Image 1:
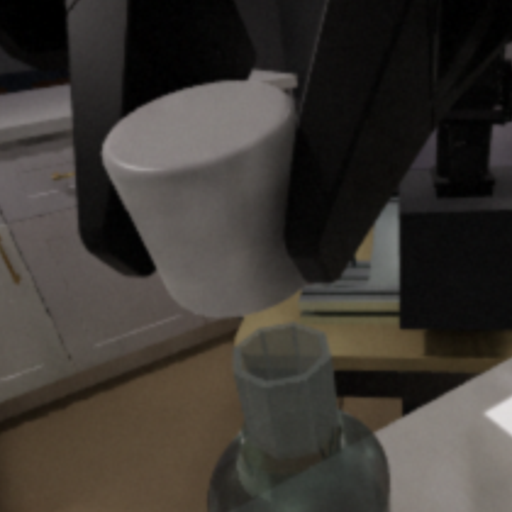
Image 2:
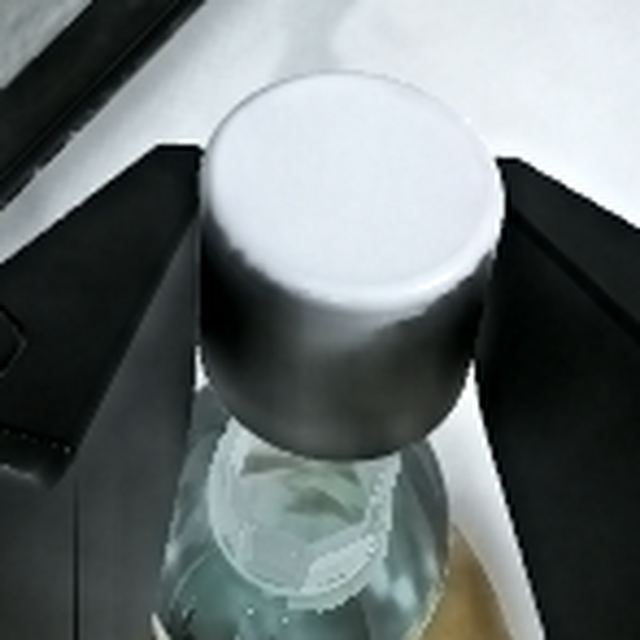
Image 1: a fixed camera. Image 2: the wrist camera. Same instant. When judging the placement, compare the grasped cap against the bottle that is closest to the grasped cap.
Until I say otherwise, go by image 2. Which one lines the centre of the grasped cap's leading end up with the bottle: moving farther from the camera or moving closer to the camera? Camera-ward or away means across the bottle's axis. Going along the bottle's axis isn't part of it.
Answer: Closer
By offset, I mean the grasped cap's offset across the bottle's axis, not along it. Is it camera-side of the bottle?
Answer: No.
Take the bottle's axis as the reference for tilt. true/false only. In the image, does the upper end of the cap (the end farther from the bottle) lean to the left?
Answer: true
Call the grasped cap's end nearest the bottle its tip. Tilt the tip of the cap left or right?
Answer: Left
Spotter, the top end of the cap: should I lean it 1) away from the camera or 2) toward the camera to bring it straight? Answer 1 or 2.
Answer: 2
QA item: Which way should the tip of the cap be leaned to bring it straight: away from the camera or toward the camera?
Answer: The tip should be leaned 14° away from the camera.
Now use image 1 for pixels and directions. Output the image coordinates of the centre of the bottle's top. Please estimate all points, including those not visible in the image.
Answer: (280, 351)
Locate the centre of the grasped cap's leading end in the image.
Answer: (245, 258)
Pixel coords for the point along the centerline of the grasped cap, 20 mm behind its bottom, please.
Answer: (199, 128)
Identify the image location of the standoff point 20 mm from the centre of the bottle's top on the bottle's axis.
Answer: (262, 249)
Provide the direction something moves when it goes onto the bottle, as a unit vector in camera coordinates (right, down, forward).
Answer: [0.10, 0.85, 0.52]
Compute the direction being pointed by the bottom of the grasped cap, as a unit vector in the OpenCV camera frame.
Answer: [0.15, 0.69, 0.70]
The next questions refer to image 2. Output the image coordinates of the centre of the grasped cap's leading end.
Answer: (333, 336)
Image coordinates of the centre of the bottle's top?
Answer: (308, 459)
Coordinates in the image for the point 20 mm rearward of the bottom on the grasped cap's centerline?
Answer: (350, 182)
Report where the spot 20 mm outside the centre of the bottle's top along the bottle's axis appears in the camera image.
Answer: (323, 396)
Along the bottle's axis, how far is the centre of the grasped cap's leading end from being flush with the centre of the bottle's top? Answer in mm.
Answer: 20.8 mm
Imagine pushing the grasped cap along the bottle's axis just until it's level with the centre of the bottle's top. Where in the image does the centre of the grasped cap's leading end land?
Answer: (317, 409)
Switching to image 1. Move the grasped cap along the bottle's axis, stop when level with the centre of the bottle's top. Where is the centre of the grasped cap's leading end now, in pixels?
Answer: (267, 369)
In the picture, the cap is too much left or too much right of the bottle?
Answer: Too much left
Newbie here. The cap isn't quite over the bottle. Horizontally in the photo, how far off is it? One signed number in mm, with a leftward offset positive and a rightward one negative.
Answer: +2.8 mm
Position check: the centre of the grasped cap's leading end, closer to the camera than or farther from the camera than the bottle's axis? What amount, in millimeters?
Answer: Closer, 3.9 mm
